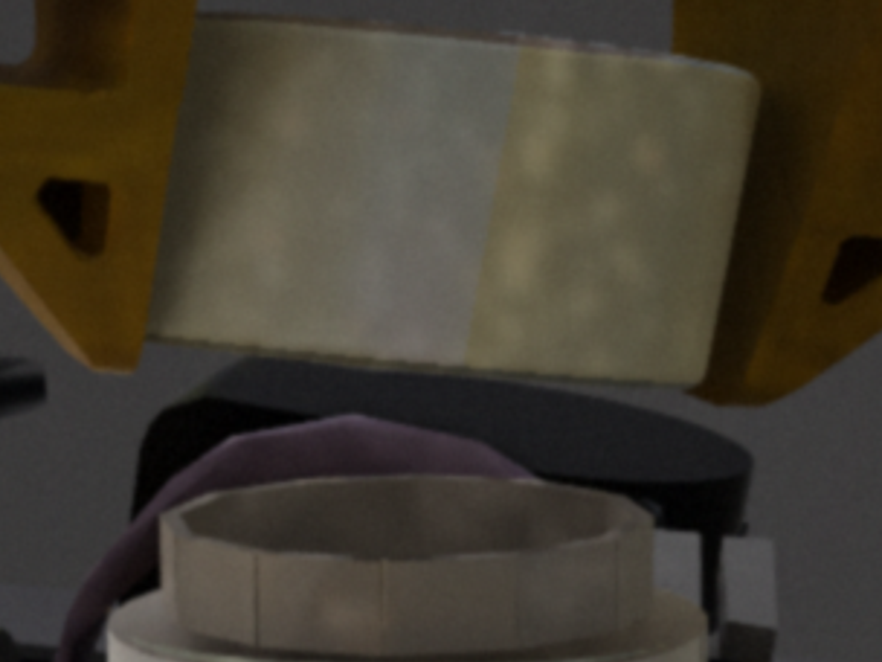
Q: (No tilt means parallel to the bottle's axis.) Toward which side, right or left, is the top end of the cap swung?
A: right
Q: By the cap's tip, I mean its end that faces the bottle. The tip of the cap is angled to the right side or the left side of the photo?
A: It is angled to the left side.
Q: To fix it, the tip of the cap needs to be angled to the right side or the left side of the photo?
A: It needs to be angled to the right side.
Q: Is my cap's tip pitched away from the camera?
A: No.
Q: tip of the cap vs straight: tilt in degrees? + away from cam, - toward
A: -6.6°
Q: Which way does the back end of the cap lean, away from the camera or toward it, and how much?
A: Away from the camera, 6.6 degrees.
